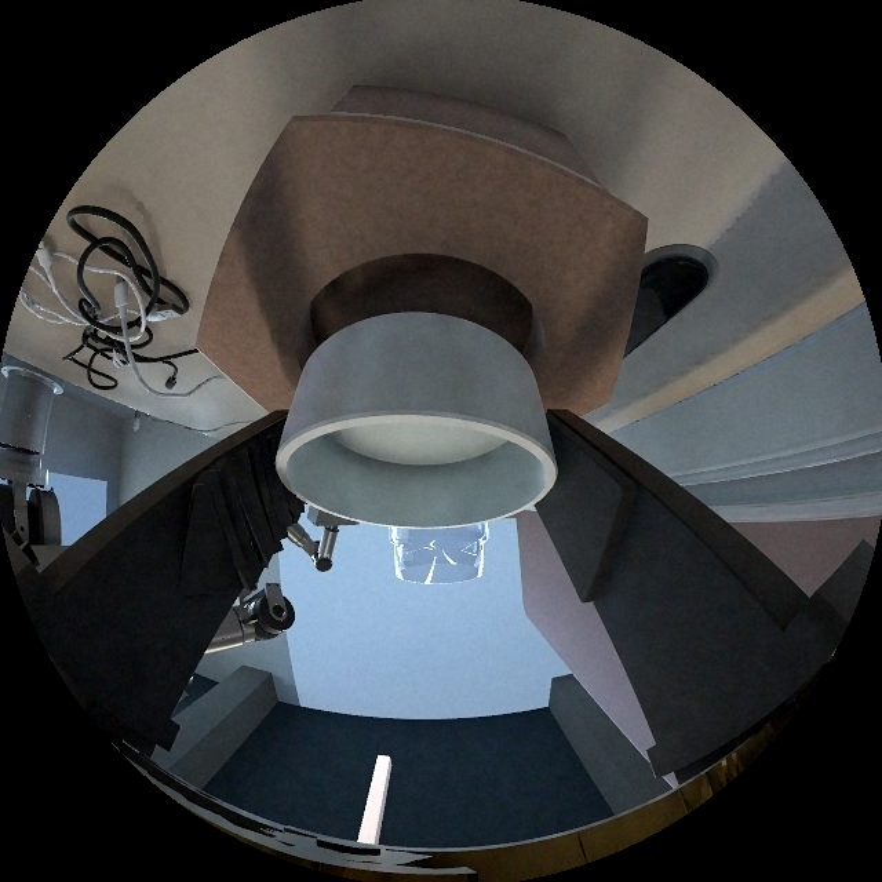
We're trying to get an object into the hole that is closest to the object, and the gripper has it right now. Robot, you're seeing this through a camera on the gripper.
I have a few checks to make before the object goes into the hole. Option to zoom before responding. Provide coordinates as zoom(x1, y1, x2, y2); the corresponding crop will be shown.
zoom(210, 60, 720, 570)
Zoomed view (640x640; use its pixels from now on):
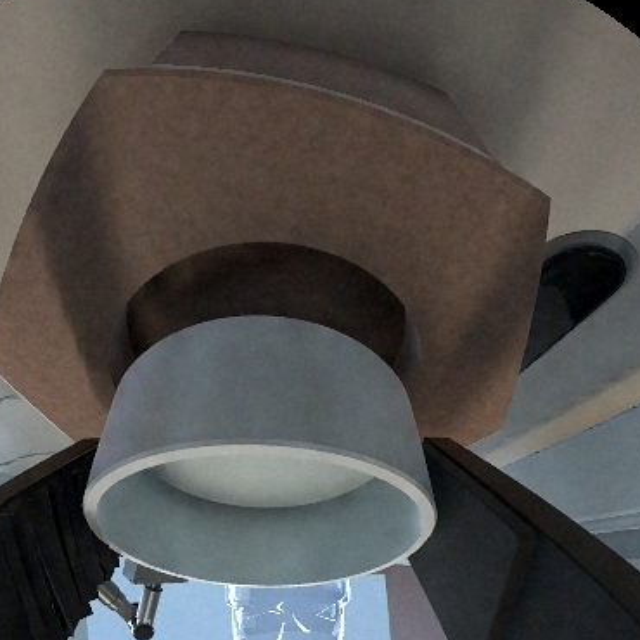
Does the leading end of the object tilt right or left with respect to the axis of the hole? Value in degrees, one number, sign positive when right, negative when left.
+1
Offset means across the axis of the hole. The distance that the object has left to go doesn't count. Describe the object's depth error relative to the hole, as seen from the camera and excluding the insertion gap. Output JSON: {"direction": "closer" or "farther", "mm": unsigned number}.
{"direction": "farther", "mm": 7.5}
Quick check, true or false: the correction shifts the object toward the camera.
True
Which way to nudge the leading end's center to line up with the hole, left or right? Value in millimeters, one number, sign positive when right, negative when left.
+0.4
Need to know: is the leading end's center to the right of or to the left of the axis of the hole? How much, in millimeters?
left, 0.4 mm
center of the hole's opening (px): (264, 385)
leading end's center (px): (261, 433)
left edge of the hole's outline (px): (114, 387)
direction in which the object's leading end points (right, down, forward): [-0.01, -0.86, 0.51]
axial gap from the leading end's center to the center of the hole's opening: 8.1 mm
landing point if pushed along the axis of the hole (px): (262, 406)
